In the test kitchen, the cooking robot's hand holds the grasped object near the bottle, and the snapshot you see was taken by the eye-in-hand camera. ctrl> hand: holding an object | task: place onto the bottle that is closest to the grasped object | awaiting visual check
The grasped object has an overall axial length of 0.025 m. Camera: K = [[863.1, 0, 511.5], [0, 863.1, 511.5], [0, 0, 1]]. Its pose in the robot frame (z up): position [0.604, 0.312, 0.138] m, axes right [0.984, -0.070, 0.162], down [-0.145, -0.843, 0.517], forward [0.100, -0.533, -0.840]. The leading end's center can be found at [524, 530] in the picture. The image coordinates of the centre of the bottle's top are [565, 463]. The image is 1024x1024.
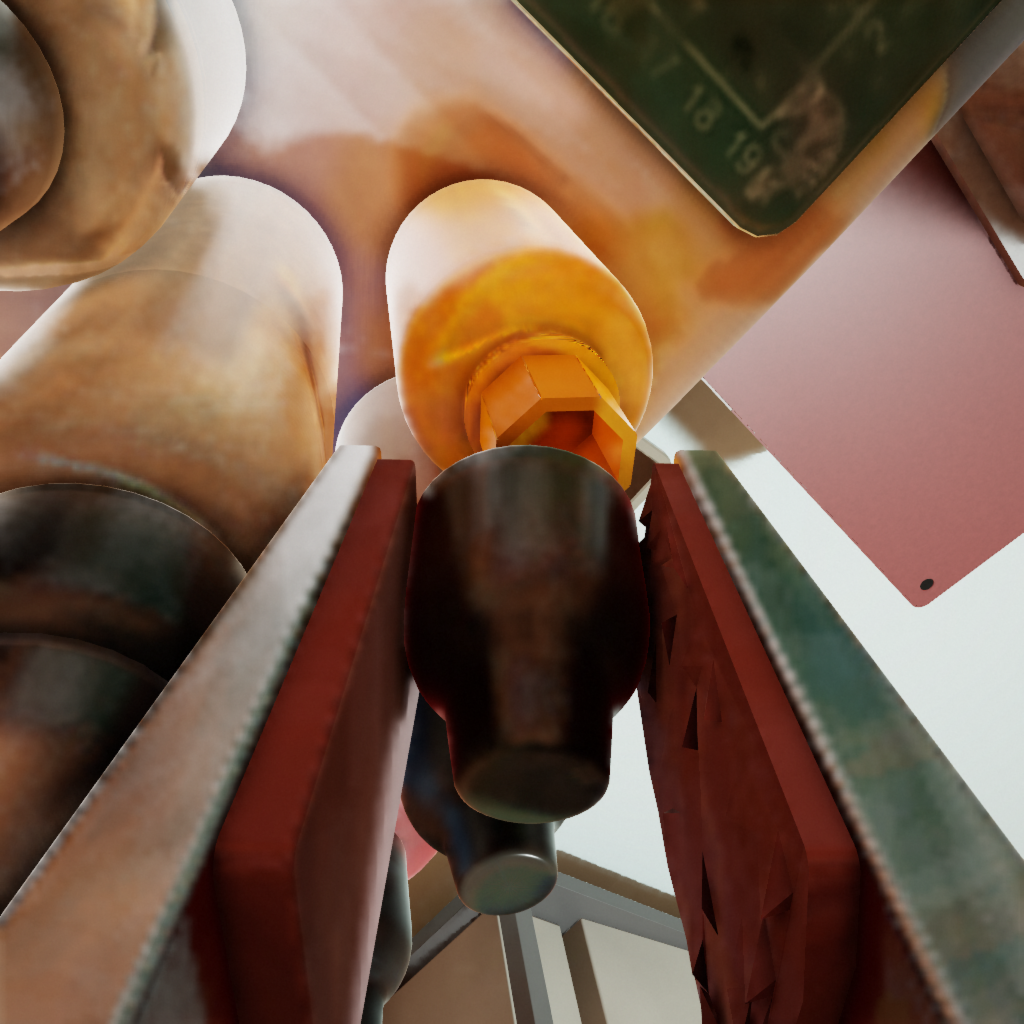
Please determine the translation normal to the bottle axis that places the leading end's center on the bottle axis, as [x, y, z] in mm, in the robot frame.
[6.1, -0.3, 0.0]
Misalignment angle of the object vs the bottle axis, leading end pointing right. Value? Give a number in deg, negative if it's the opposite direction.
+12.2
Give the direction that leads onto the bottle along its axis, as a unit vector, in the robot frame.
[0.00, 0.00, -1.00]
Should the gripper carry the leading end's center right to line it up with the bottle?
Yes
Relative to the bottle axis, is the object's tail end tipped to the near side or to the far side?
Far side
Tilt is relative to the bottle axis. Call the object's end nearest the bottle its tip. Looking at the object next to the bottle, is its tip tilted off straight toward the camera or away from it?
Its tip is tilted off toward the camera.
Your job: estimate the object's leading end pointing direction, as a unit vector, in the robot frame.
[0.17, 0.16, -0.97]
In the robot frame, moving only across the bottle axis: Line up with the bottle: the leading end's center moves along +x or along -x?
+x
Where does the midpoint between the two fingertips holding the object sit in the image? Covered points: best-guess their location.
[525, 571]
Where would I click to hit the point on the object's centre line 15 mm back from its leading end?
[525, 668]
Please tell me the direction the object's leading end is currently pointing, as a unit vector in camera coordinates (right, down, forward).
[0.00, -0.67, 0.75]
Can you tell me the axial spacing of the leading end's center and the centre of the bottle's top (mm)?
11
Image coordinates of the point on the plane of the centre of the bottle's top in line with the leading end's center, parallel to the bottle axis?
[504, 469]
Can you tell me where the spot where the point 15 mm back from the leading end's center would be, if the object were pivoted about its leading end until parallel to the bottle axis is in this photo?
[560, 641]
